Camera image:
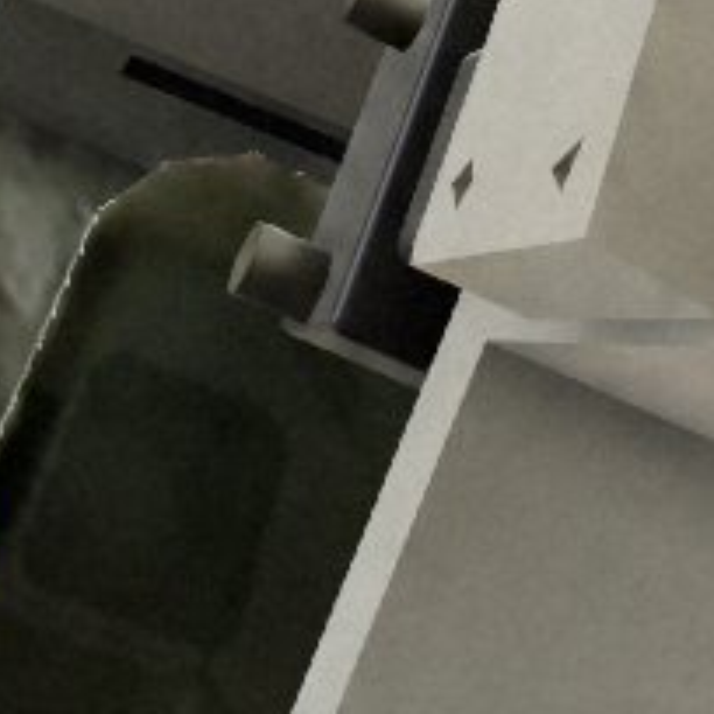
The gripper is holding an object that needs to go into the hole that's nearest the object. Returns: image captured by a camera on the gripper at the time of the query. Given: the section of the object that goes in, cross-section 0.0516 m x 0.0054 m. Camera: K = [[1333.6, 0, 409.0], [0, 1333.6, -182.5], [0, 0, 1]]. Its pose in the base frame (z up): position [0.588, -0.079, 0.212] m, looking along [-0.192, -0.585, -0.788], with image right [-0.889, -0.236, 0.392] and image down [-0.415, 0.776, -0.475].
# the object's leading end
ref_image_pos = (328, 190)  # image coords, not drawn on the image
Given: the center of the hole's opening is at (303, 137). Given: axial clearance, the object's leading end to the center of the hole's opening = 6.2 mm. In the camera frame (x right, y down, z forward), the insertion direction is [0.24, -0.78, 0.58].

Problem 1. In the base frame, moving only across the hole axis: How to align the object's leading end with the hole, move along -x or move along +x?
+x
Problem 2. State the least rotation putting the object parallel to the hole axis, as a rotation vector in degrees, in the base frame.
[1, 0, 1]
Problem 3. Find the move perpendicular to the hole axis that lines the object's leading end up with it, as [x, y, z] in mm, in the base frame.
[5.3, 0.0, -1.1]
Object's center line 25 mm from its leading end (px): (270, 373)
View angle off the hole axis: 68°
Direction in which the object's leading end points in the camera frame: [0.26, -0.78, 0.57]
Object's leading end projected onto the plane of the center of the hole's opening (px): (340, 149)
